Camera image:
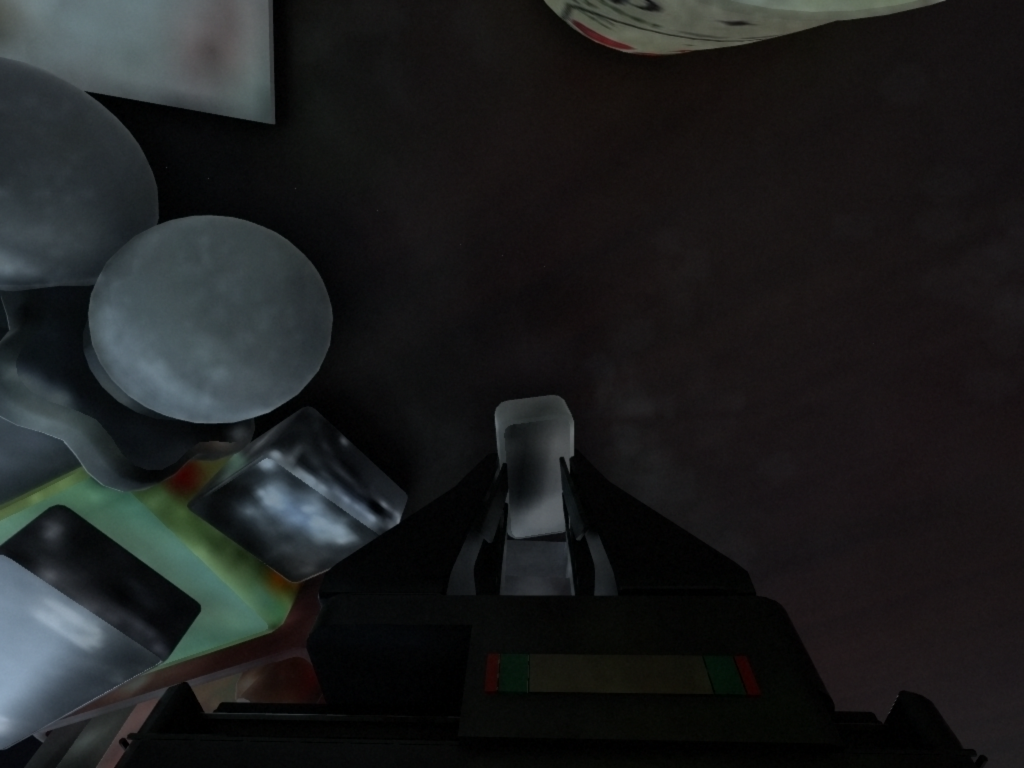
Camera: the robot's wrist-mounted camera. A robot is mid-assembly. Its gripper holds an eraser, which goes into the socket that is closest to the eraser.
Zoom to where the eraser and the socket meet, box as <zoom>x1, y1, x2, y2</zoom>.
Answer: <zoom>400, 350, 670, 620</zoom>
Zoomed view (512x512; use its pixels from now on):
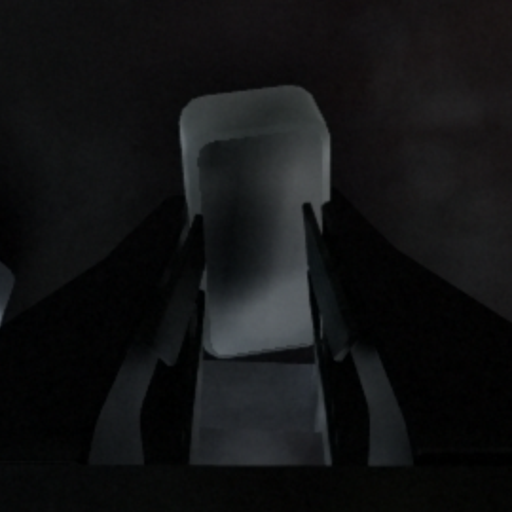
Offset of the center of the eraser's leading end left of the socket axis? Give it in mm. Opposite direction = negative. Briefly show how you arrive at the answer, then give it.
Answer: Leading end at (260, 329), socket at (256, 394)
Gap along the axis ≈ 14.9 mm
Pushed straight in, it lands at (257, 395)
Its miss has a component of 1.1 px right
Scale that way ≈ 5.72 px/mm
Offset = 1.1 / 5.72 = 0.2 mm
Final answer: -0.2
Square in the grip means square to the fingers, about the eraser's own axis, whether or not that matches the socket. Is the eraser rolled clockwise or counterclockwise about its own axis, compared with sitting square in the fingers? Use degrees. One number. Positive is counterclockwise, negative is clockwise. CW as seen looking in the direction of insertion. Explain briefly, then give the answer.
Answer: Across its leading end, its midline runs from (205, 337) to (316, 321)
Square in the fingers, that would run from (204, 330) to (317, 328)
So it's rolled about 10° counterclockwise
Final answer: 10
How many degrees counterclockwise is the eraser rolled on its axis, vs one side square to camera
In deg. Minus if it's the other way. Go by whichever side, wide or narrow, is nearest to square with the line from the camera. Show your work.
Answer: Across its leading end, its midline runs from (205, 337) to (316, 321)
Square to the camera, that would run from (204, 331) to (317, 327)
So it's rolled about 8° counterclockwise
Final answer: 8
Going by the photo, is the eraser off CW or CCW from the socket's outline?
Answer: It's off 10° CCW.
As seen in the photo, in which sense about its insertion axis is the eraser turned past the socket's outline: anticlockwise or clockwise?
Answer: anticlockwise
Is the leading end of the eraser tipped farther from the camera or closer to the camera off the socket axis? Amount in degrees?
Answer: closer, 1 deg
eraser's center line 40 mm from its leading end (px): (250, 120)
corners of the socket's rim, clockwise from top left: (191, 359), (322, 364), (328, 432), (185, 426)
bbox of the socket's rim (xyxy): [185, 359, 328, 432]
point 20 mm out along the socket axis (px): (260, 305)
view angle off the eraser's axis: 49 deg
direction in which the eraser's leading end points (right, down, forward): [0.06, 0.90, 0.43]
